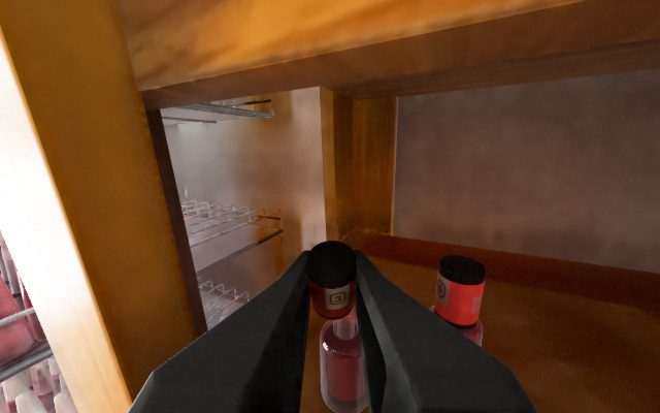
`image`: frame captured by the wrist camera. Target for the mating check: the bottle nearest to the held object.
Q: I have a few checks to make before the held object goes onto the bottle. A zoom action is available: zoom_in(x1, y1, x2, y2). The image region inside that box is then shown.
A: zoom_in(260, 190, 400, 330)
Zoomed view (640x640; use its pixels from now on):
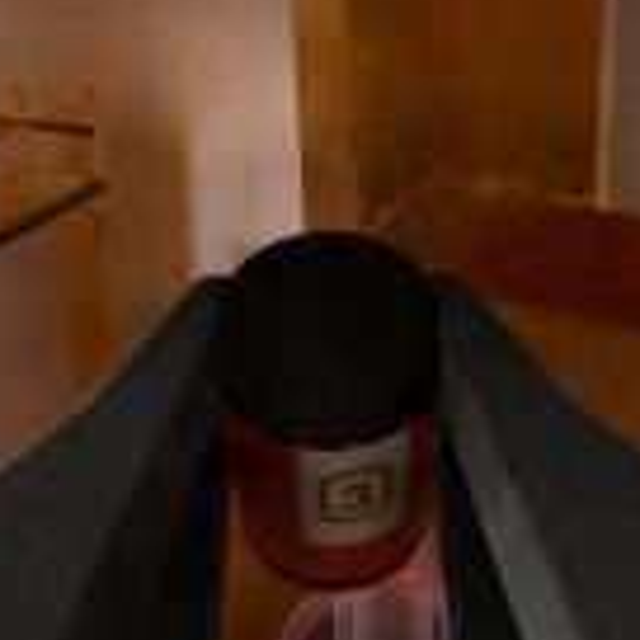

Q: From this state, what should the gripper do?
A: Swing the held object's top 23° away from the camera, pivoting on its bottom. Move the held object 6 mm right. Then push it straight on.
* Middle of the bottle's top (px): (390, 554)
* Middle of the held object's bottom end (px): (333, 496)
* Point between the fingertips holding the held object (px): (330, 320)
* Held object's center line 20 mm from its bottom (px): (330, 388)
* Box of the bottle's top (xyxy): [332, 516, 448, 597]
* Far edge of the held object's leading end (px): (334, 411)
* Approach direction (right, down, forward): [0.03, 0.96, 0.27]
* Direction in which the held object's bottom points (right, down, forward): [0.02, 0.78, 0.63]
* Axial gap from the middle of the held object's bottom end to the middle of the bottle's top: 8 mm
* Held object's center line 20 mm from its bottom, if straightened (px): (328, 334)
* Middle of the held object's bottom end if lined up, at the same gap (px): (389, 493)
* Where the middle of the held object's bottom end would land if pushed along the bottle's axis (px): (335, 557)
